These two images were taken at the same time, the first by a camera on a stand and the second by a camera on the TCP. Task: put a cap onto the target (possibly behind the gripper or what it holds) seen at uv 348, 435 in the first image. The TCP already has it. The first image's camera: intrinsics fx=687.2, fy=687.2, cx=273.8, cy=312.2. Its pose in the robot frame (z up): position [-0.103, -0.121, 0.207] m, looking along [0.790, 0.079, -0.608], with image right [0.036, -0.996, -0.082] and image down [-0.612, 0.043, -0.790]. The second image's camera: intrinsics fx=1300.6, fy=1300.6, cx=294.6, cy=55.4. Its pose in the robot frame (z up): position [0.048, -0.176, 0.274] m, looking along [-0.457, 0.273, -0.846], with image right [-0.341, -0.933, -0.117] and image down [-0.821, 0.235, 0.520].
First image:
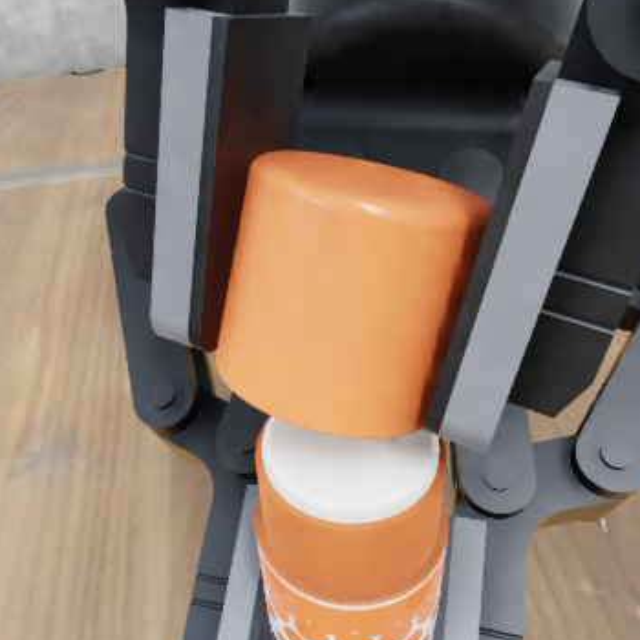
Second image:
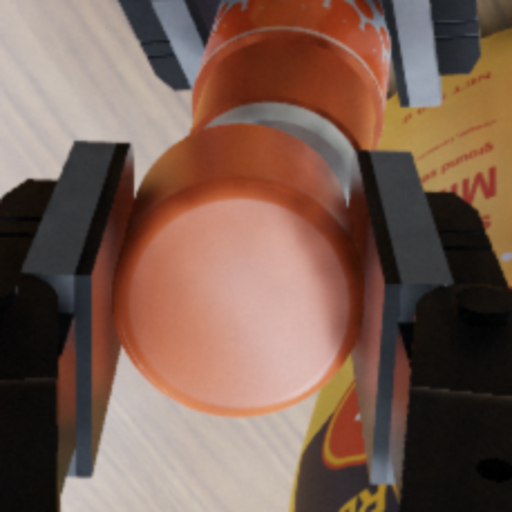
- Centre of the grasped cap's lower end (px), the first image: (326, 376)
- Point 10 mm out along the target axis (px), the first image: (346, 378)
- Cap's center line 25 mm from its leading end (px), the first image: (376, 174)
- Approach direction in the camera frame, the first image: [0.08, 0.79, 0.61]
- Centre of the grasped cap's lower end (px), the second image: (240, 229)
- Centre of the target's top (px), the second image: (271, 185)
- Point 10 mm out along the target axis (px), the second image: (260, 234)
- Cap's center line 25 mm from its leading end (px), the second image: (238, 305)
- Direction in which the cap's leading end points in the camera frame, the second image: [-0.03, -0.19, 0.98]
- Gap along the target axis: 9.5 mm
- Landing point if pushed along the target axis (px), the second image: (251, 183)
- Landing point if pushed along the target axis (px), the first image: (329, 430)
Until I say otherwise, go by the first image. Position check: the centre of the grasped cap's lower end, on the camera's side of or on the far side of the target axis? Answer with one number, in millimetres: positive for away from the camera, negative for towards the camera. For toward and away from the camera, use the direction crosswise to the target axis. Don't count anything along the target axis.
1.0
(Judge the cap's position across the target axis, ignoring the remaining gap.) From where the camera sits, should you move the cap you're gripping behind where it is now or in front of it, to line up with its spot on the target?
In front
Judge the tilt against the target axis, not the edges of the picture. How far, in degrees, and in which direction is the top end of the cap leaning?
15° to the right
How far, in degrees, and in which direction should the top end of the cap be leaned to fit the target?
15° to the left
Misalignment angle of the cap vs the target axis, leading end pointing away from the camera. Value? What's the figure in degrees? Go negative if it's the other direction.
-17
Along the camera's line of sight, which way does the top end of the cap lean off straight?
Away from the camera
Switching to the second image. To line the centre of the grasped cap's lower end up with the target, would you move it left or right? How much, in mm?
Right, 2.6 mm
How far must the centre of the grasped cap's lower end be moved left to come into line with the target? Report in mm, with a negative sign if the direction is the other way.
-2.6
